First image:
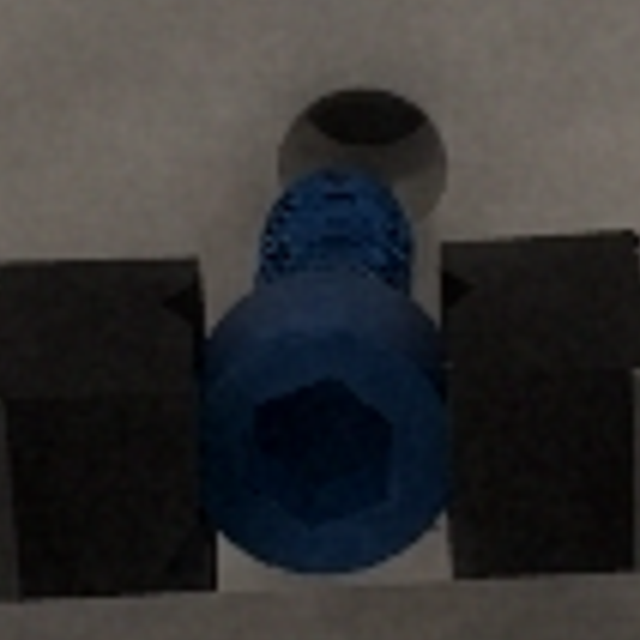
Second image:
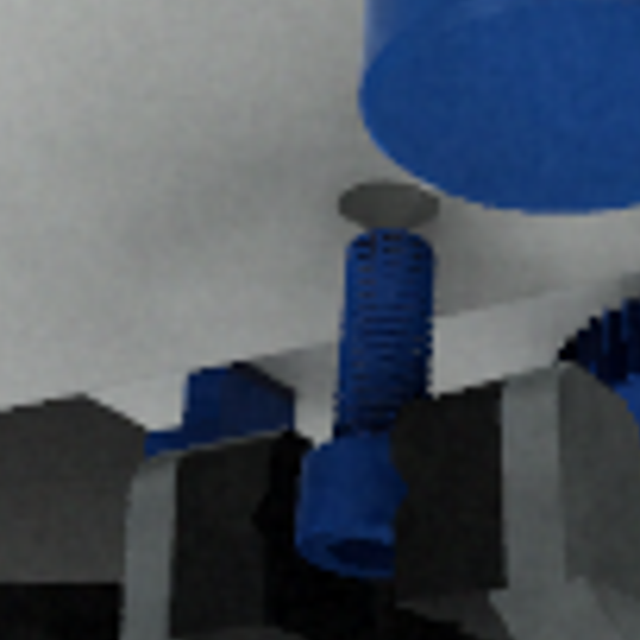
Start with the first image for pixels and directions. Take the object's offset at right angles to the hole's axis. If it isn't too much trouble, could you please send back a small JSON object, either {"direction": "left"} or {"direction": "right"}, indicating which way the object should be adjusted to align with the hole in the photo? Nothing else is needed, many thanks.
{"direction": "right"}

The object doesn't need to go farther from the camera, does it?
No, it doesn't.

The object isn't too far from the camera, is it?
Yes, it is.

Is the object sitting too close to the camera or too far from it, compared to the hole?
Too far

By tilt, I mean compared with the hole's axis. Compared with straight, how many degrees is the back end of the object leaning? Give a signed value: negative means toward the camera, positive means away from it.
-3°

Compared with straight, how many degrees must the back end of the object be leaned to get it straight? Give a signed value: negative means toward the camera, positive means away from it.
+3°
